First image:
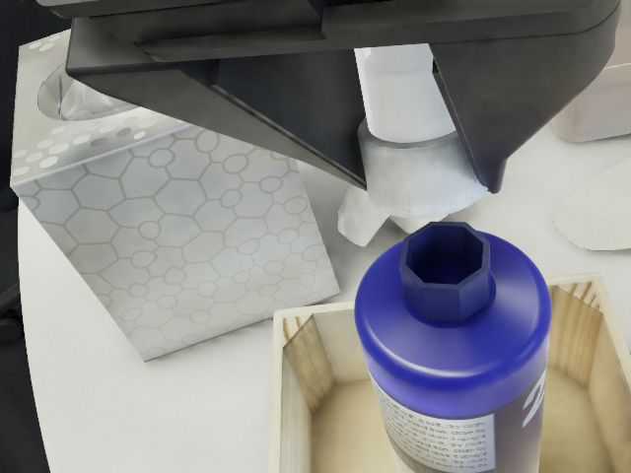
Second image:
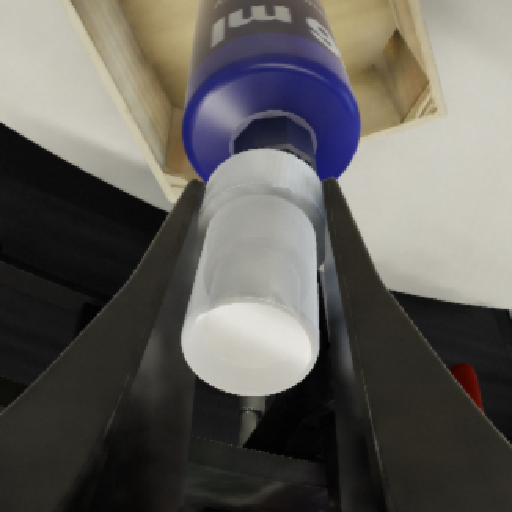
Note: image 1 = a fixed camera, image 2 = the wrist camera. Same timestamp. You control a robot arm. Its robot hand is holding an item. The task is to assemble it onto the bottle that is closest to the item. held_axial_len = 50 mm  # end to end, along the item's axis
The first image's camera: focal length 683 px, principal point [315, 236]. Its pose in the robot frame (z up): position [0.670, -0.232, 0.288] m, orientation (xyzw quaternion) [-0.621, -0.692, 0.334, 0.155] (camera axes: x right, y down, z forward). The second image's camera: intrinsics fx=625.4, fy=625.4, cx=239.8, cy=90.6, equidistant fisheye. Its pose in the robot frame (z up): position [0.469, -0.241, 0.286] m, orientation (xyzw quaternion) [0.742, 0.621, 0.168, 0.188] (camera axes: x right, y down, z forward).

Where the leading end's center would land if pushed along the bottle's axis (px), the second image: [261, 161]

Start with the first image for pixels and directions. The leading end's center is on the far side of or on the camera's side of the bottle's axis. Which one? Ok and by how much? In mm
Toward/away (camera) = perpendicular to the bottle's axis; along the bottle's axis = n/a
Far side, 6.7 mm
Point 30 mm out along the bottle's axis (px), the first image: [435, 161]
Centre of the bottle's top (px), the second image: [276, 179]

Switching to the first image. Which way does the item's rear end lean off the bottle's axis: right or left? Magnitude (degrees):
Left, 1°

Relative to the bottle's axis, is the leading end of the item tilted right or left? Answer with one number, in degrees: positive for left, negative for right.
-1
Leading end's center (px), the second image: [264, 205]
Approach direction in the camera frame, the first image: [0.20, 0.65, 0.73]
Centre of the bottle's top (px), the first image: [444, 253]
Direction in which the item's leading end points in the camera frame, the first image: [0.21, 0.81, 0.55]
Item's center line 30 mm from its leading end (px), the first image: [411, 59]
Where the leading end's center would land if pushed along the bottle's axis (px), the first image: [434, 233]
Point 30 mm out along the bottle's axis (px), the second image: [284, 263]

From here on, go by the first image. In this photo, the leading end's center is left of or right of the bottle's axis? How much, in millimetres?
Left, 1.9 mm

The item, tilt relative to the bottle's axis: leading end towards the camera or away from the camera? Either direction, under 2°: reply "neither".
Towards

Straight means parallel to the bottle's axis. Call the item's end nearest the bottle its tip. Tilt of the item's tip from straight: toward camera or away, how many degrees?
Toward, 13°
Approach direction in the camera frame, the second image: [-0.02, -0.49, 0.87]
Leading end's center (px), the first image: [428, 184]
